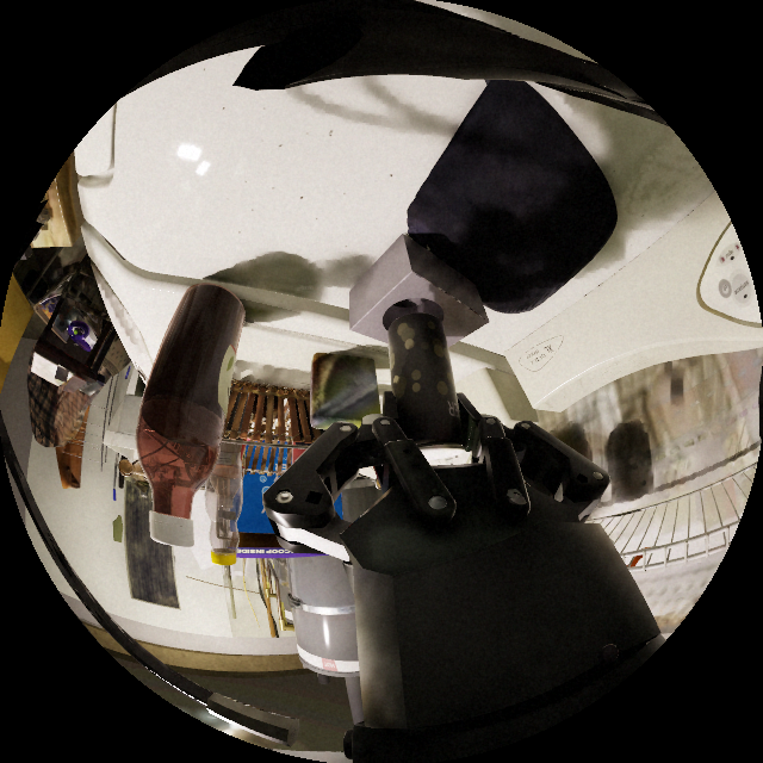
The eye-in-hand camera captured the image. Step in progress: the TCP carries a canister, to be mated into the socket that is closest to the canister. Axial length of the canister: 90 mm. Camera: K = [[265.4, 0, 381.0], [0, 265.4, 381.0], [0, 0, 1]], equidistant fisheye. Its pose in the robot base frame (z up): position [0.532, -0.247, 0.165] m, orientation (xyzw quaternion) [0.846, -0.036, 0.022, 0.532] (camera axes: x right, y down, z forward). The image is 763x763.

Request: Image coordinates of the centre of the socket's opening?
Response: [413, 319]
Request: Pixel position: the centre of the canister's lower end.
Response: [415, 328]
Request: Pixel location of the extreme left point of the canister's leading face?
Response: [388, 333]
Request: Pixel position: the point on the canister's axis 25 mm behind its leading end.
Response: [420, 359]
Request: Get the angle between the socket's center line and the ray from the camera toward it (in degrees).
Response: 51.9
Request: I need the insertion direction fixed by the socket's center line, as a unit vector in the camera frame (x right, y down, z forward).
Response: [-0.08, -0.90, 0.43]
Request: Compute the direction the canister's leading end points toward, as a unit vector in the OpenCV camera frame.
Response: [-0.07, -0.91, 0.41]
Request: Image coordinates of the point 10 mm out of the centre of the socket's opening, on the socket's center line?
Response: [415, 330]
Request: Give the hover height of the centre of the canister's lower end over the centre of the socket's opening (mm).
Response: 7.1
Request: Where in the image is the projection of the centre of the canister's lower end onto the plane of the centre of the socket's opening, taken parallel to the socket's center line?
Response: [414, 321]
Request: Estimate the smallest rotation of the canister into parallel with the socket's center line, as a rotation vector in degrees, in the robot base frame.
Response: [-1, 1, 0]
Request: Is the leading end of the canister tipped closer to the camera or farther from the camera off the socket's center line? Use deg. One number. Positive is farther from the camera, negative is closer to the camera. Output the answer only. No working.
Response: -1.1
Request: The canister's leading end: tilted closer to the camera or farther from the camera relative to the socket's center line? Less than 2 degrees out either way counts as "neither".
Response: neither
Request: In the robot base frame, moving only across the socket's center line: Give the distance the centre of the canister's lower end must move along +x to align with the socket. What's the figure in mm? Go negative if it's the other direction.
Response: -0.5
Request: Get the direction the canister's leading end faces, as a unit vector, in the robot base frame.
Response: [0.01, 0.02, -1.00]
